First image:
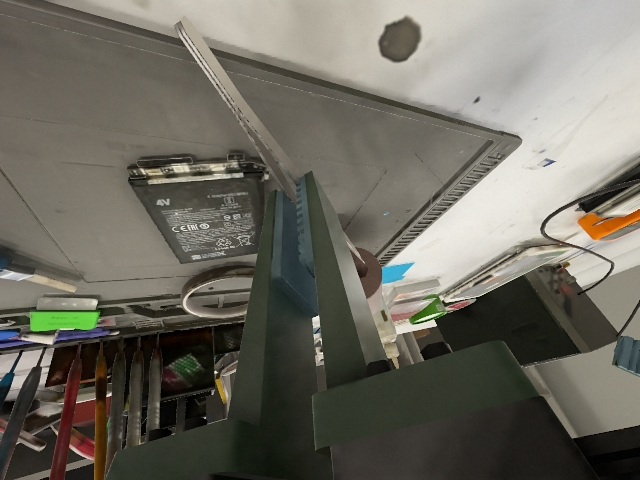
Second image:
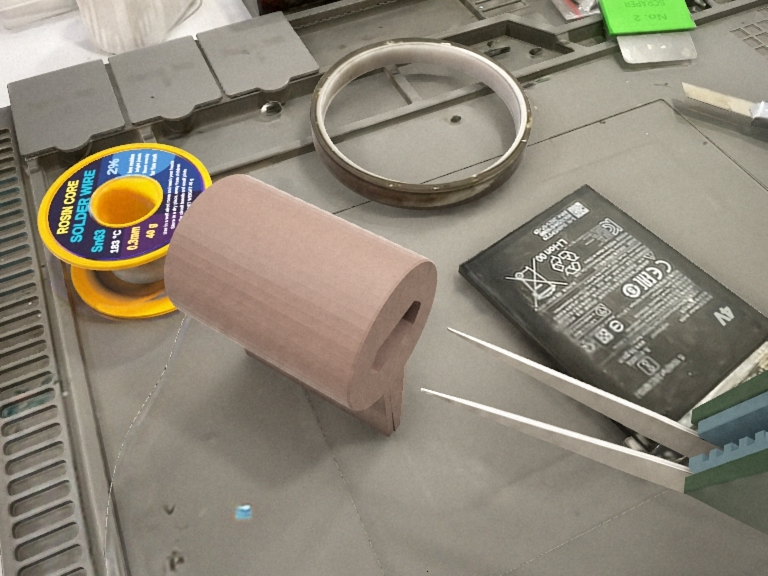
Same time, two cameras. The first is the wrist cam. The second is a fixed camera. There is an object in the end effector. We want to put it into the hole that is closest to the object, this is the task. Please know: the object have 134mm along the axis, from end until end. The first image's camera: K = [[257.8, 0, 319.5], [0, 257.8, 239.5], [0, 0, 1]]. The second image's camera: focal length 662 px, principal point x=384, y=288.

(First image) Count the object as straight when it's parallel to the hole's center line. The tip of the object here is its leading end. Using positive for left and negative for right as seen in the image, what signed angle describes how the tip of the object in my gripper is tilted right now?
-10°
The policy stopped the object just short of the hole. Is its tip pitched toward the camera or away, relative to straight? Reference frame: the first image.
Its tip is pitched toward the camera.
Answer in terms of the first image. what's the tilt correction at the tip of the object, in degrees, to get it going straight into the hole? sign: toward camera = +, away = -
-6°
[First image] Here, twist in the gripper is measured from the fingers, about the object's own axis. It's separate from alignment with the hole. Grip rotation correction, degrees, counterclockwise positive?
+6°
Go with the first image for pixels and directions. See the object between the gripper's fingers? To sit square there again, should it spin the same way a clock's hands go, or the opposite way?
It should spin the opposite way to a clock's hands, by 6°.
